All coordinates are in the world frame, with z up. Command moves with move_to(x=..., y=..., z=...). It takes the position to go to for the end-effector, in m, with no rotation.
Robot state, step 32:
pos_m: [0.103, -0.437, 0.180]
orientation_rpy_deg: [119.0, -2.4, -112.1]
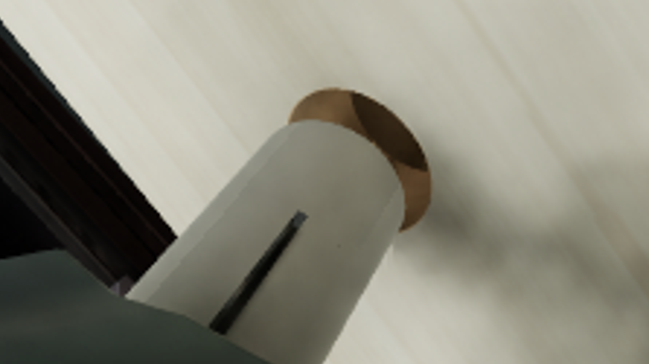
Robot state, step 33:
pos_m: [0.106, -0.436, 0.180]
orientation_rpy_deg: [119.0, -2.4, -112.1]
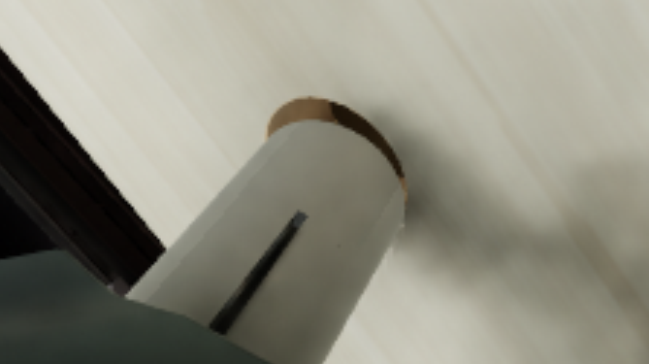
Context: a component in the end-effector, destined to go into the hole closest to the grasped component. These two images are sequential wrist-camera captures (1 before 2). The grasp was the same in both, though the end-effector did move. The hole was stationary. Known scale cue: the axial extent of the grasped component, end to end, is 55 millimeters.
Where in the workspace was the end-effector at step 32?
[0.103, -0.437, 0.180]
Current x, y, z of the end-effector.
[0.106, -0.436, 0.180]
